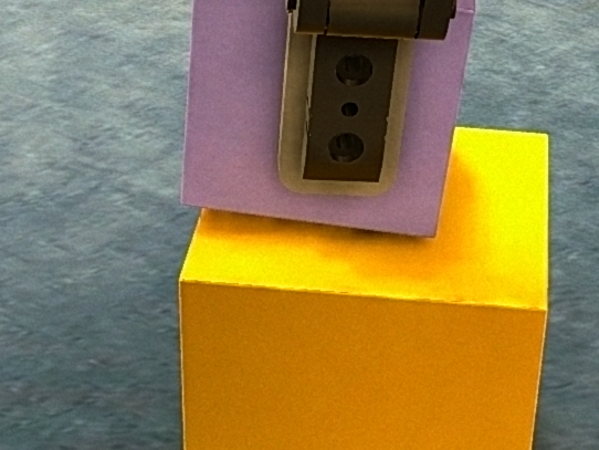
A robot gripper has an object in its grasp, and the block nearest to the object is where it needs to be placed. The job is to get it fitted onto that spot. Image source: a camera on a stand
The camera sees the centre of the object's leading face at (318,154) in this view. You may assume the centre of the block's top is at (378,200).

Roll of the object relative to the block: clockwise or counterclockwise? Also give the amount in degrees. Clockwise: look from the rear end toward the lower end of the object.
counterclockwise, 2.1°
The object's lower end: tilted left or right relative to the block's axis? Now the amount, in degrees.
left, 4.7°
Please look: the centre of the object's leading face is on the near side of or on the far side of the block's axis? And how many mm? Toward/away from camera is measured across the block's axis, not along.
far side, 7.9 mm
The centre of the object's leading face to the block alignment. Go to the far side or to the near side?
near side
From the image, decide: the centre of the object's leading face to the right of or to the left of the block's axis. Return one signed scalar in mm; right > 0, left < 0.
-12.5
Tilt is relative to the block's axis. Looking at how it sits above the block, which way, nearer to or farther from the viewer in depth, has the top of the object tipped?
Toward the viewer
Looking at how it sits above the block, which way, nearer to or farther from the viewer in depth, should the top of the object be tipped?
Away from the viewer
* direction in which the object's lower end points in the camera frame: [-0.13, 0.78, 0.61]
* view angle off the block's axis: 59.4°
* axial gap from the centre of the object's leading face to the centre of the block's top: 5.7 mm
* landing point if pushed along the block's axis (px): (318,178)
